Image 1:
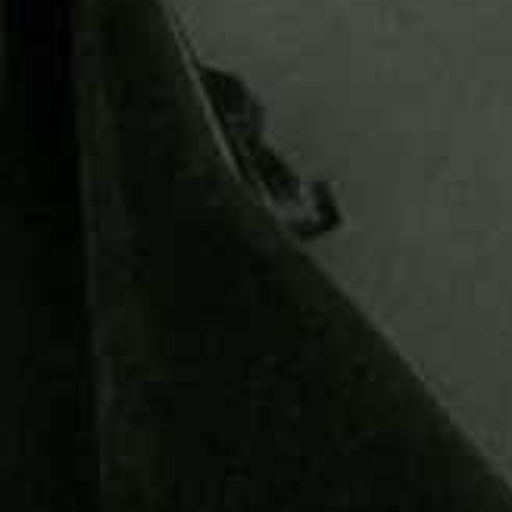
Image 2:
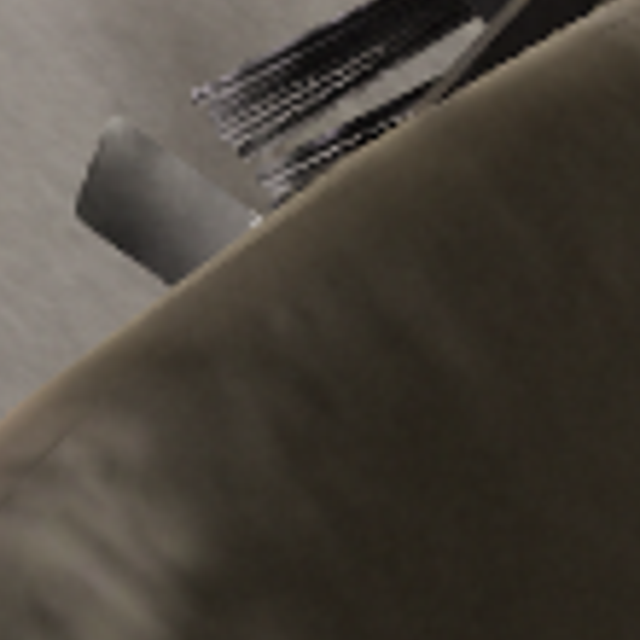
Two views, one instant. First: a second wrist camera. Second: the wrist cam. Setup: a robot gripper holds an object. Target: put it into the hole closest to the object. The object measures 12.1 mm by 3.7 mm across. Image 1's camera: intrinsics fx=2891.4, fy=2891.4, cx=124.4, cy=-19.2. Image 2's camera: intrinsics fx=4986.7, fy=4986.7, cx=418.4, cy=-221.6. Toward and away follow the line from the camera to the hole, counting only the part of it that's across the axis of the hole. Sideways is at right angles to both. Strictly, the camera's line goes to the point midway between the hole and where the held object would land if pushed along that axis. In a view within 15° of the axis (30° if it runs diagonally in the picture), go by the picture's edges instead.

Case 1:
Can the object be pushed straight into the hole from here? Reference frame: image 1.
Not yet. Roll the object 24.1° counterclockwise, as seen from its back end. Then guide it straight in.
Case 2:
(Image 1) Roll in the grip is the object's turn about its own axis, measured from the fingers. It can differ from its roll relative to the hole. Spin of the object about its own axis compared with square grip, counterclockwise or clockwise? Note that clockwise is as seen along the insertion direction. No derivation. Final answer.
clockwise
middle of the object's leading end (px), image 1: (245, 219)
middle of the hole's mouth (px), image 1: (255, 238)
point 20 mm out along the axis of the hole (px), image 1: (160, 117)
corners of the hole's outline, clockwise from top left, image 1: (168, 251), (323, 176), (344, 224), (187, 300)
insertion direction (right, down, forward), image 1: [0.36, 0.48, 0.80]
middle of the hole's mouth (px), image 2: (248, 274)
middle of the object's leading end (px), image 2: (310, 244)
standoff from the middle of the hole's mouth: 3 mm
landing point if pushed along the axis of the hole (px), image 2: (255, 276)
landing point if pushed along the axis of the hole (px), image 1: (258, 235)
